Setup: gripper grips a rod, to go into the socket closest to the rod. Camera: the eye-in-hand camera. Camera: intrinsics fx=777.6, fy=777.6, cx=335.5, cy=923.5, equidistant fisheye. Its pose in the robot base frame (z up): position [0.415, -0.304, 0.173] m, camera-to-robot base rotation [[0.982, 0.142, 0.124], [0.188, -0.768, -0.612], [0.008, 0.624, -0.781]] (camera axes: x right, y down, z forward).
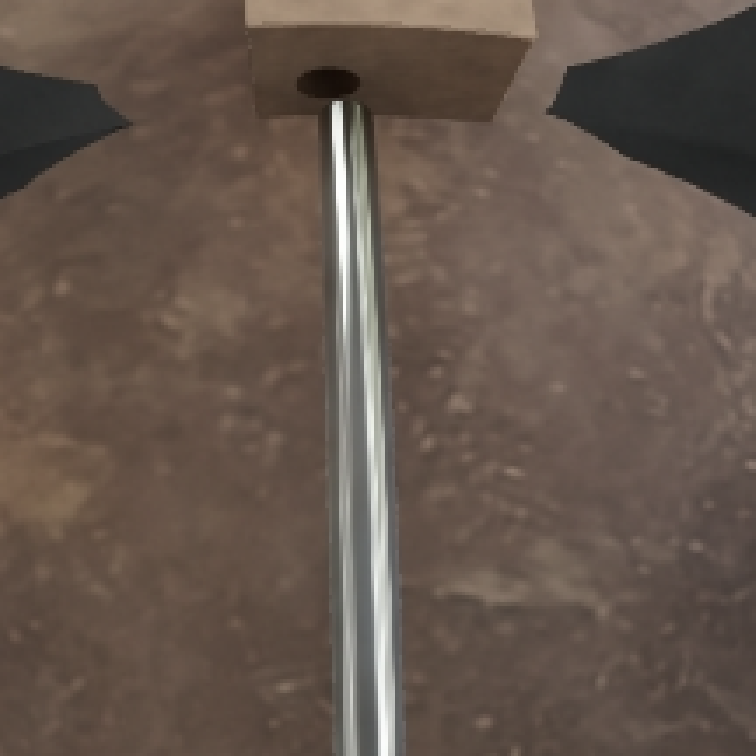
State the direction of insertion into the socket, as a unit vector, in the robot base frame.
[-0.22, 0.95, -0.21]
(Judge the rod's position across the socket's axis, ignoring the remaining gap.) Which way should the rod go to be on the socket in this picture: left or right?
left
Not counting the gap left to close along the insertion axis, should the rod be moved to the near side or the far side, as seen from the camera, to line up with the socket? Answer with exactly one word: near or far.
near
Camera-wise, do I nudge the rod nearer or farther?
nearer
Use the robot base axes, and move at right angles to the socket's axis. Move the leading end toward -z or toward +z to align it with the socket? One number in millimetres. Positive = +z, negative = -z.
1
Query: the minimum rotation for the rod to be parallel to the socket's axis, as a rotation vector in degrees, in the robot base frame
[15, 3, 0]
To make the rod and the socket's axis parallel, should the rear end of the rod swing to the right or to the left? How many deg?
0 degrees
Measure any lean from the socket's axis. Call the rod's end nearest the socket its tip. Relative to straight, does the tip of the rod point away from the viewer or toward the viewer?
away
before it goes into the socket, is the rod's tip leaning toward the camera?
no
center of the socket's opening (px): (328, 83)
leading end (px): (345, 113)
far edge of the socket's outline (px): (329, 99)
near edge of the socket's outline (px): (327, 67)
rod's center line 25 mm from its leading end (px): (351, 232)
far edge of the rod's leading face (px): (346, 130)
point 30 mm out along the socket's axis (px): (336, 253)
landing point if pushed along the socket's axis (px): (344, 88)
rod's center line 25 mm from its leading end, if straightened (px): (352, 256)
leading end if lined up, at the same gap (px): (329, 108)
